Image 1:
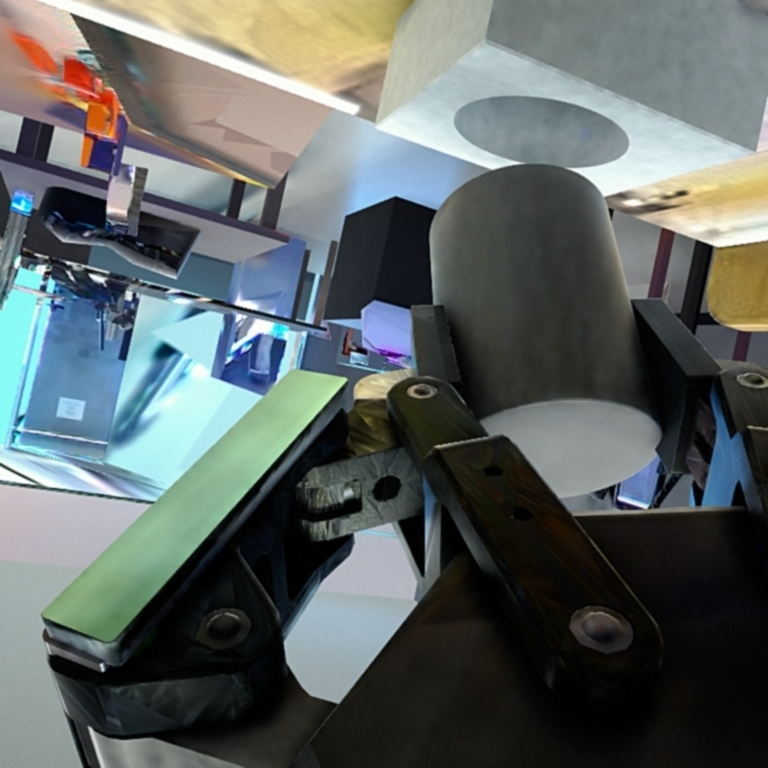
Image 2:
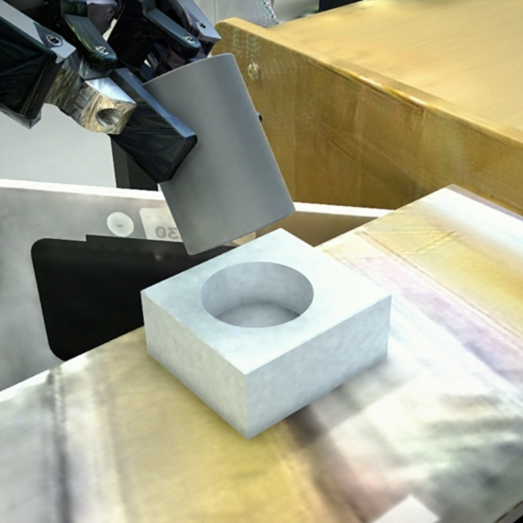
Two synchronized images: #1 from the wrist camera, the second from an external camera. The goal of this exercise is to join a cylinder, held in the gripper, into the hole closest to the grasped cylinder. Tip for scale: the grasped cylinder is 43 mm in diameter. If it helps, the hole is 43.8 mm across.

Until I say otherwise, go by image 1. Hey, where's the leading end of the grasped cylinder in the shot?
(517, 231)
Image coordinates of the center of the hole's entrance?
(539, 135)
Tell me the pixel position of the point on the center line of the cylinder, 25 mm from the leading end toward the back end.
(529, 312)
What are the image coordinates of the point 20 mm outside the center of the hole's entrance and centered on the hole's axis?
(522, 213)
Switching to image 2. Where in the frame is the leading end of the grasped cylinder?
(242, 233)
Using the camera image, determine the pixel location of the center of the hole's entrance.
(256, 292)
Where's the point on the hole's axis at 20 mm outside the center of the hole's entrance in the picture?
(255, 249)
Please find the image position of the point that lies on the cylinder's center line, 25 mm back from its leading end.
(216, 170)
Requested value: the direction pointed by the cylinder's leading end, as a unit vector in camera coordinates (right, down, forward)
[0.38, 0.92, 0.10]
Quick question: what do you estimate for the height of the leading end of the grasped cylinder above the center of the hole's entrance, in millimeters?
26 mm
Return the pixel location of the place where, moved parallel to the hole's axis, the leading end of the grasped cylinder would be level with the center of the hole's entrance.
(244, 290)
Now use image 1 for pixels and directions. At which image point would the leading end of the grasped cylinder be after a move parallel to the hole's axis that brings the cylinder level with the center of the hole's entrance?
(539, 127)
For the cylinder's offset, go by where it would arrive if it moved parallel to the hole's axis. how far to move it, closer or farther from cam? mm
farther, 5 mm
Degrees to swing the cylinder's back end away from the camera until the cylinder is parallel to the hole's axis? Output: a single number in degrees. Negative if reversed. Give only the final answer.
31
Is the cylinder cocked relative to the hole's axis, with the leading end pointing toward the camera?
no
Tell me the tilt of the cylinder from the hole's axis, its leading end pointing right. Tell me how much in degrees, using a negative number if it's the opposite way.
-15
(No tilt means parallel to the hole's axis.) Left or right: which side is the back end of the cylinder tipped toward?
Right
